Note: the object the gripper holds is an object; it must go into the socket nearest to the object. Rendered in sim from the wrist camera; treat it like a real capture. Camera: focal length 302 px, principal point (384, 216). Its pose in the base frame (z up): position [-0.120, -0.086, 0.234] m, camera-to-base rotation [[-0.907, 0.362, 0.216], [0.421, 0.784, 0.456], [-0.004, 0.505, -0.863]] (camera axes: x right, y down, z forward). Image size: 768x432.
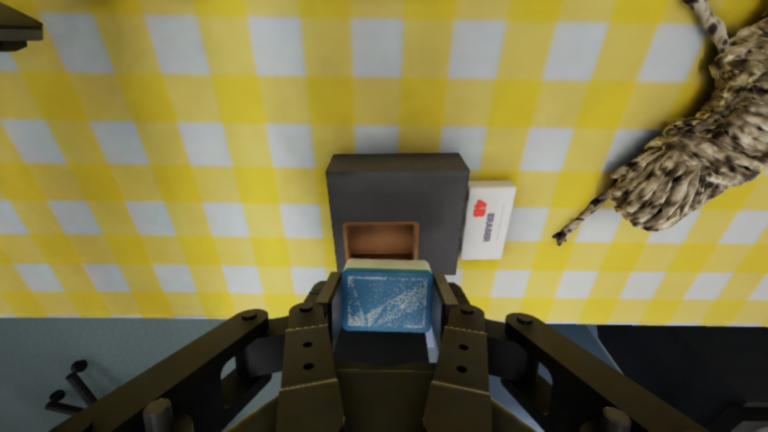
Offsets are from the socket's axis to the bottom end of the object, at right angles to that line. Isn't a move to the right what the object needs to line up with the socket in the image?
No

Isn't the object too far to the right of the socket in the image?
Yes

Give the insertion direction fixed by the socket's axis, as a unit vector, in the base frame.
[0.00, 0.00, -1.00]

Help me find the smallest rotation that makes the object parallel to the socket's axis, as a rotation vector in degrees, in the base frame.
[-17, 7, 0]

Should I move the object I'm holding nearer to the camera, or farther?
I should move it farther.

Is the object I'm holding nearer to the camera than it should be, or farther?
It's nearer than it should be.

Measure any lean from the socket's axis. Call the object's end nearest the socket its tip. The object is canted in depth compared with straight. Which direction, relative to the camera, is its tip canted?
Away from the camera
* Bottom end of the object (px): (387, 285)
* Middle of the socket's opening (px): (381, 245)
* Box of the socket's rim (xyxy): [345, 223, 415, 264]
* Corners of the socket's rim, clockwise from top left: (345, 224), (415, 223), (413, 263), (349, 264)
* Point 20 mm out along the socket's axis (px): (380, 265)
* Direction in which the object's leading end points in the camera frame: [0.02, -0.20, 0.98]
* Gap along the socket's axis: 0.0390 m
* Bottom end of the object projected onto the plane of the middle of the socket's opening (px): (386, 242)
